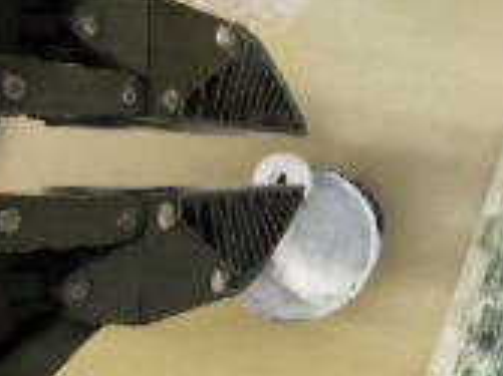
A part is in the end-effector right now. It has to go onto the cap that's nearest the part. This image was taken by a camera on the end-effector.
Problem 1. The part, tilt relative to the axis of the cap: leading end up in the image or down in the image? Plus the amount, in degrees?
Hard to tell from this view: probably between 24.0° up and 16.0° down. A closer look or another angle would help.

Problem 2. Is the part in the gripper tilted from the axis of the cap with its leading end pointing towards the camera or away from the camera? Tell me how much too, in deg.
Unclear from this view: somewhere between 33.0° towards and 7.0° away. I'd look again from closer, or from another side.

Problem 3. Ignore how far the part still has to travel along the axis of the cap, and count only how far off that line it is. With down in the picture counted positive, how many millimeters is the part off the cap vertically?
-17 mm

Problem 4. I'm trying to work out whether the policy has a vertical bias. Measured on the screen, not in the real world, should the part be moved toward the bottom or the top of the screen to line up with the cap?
Bottom

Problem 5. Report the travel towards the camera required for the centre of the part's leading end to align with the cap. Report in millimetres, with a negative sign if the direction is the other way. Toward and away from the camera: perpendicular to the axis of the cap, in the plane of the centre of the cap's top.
3

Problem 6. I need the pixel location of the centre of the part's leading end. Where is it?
[286, 182]

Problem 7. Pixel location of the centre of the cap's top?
[292, 242]

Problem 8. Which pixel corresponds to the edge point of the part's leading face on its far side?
[261, 179]

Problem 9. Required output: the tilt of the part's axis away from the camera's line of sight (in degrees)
29.2

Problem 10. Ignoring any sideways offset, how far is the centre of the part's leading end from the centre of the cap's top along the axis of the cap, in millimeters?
Hard to tell from this far: roughly 0 to 22 mm. A closer look would settle it.

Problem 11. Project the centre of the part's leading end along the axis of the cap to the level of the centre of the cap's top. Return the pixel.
[292, 183]
